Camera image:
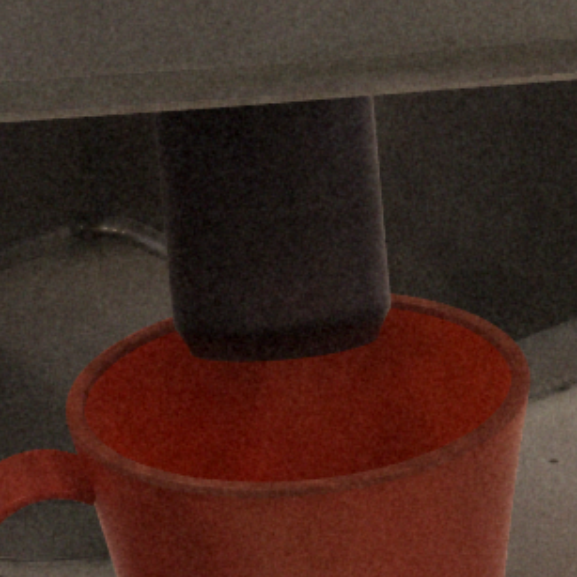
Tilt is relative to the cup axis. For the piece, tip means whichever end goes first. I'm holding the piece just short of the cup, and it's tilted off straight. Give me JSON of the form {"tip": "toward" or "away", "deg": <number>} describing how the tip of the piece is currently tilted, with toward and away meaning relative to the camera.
{"tip": "toward", "deg": 15}
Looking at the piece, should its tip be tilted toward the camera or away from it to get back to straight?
away
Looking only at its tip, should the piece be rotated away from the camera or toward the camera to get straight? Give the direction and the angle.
Away from the camera, 15°
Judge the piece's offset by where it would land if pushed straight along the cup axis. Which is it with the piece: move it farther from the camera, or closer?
Move it closer to the camera, 4.2 mm.
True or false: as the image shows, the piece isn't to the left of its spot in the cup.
False
